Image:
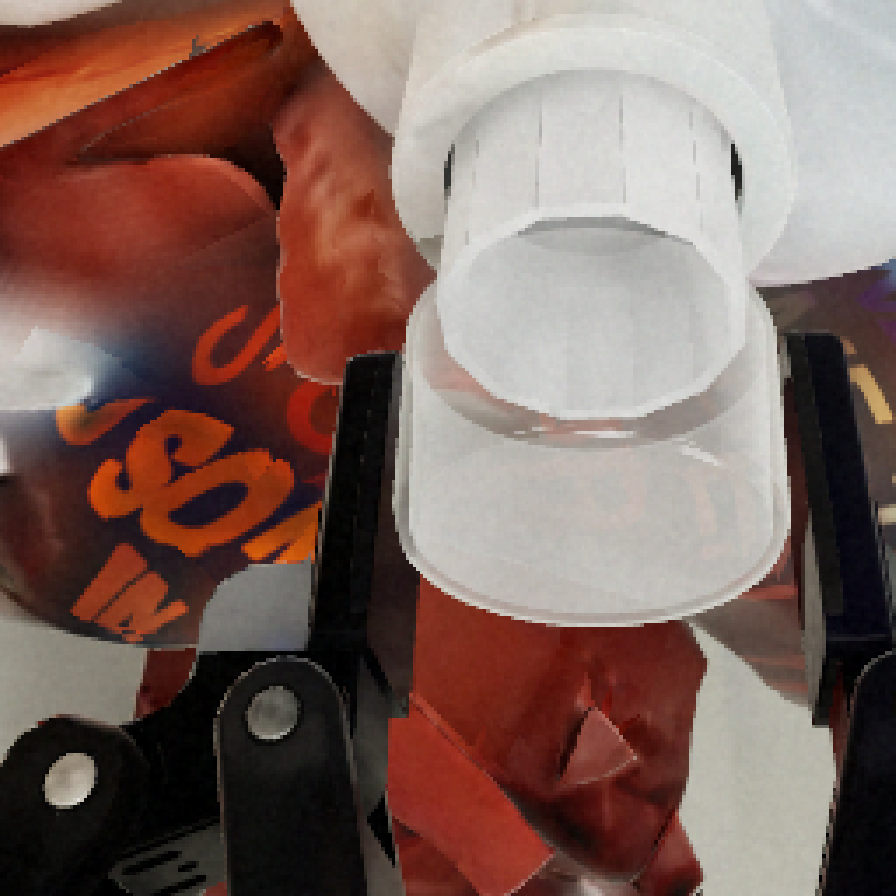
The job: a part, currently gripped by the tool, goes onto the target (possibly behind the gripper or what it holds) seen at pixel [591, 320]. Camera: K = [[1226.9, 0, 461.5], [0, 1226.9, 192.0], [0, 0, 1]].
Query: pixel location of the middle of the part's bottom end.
x=588, y=351
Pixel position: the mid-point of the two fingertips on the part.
x=588, y=366
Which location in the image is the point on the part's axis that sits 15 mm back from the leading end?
x=589, y=455
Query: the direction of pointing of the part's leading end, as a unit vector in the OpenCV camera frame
[0.06, -0.72, 0.69]
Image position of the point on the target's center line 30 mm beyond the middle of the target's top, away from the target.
x=591, y=518
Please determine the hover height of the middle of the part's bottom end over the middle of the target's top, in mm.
5.2
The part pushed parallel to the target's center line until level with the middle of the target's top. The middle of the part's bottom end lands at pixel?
x=588, y=321
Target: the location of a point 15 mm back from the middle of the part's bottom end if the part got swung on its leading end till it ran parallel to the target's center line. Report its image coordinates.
x=587, y=447
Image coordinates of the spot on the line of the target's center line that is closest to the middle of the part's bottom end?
x=591, y=349
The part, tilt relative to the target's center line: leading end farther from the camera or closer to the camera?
closer
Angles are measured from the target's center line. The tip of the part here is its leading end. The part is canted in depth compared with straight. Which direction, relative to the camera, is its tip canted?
Toward the camera
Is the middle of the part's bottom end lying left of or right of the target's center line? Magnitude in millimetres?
0.4 mm left
